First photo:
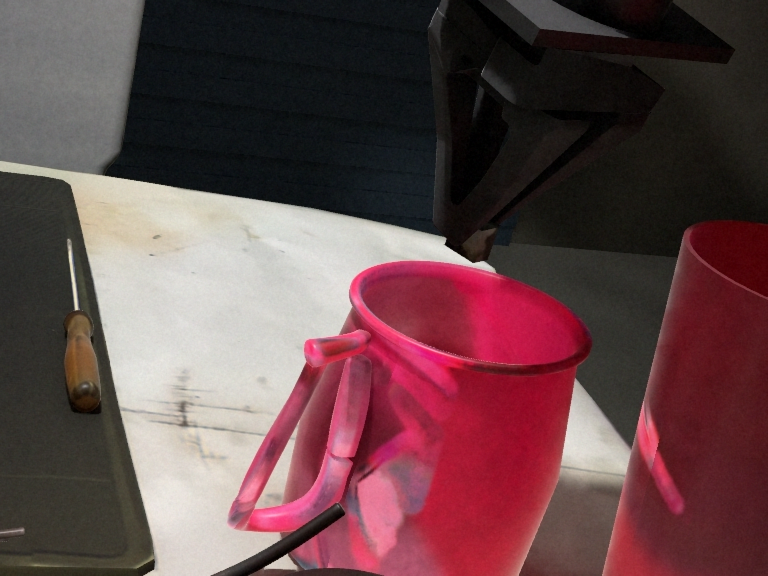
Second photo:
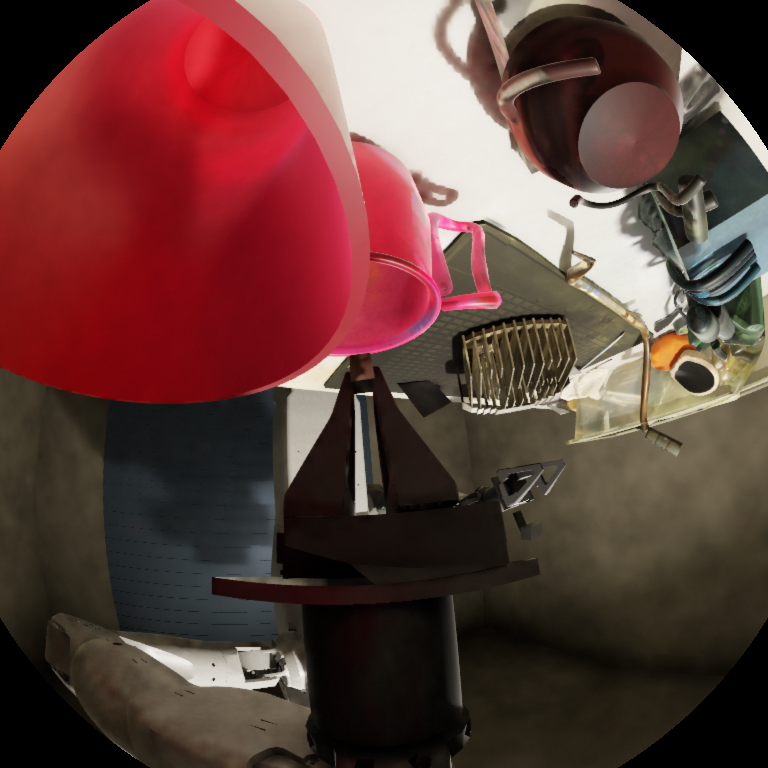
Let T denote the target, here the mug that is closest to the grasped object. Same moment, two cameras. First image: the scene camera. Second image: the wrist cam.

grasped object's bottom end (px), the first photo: [467, 251]
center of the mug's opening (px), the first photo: [471, 311]
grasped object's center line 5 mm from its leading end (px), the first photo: [470, 239]
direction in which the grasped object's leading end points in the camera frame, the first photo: [-0.26, 0.88, 0.40]
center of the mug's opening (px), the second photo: [347, 317]
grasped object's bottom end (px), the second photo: [360, 361]
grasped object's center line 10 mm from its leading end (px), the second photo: [361, 380]
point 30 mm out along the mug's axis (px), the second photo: [350, 372]
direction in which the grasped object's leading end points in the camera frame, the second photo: [-0.09, -0.92, 0.39]
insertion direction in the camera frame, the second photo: [-0.09, -0.94, 0.32]
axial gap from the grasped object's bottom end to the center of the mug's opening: 22.4 mm
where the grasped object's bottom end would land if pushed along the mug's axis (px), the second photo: [357, 322]
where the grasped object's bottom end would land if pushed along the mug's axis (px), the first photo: [452, 306]

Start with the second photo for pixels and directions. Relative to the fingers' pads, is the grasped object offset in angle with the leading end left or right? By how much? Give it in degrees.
1° left

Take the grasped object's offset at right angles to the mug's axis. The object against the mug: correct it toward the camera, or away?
toward the camera

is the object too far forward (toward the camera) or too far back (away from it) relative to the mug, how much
too far back, 5.3 mm

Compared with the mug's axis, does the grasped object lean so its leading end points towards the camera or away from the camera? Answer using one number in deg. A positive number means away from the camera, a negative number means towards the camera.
+4

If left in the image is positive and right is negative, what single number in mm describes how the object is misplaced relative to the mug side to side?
-4.9 mm

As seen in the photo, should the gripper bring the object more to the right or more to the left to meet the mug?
It should bring it more to the left.
